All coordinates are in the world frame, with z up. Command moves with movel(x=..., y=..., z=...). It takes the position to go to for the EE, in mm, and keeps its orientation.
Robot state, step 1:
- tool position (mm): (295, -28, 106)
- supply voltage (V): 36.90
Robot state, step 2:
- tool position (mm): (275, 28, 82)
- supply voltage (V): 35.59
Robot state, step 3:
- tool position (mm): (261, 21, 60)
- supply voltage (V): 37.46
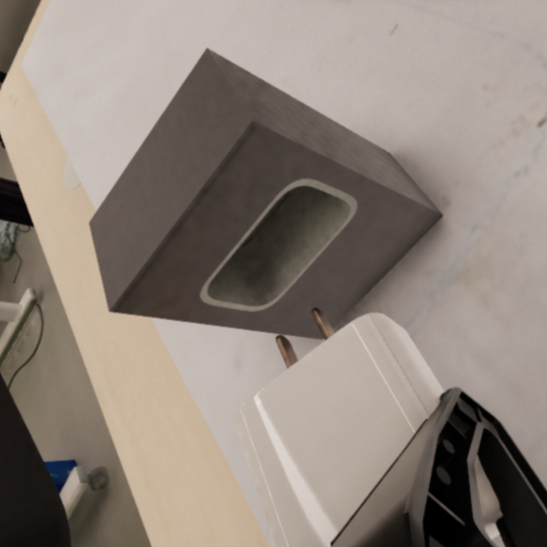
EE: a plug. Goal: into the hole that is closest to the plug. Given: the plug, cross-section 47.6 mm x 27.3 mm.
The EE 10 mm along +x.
movel(x=271, y=21, z=60)
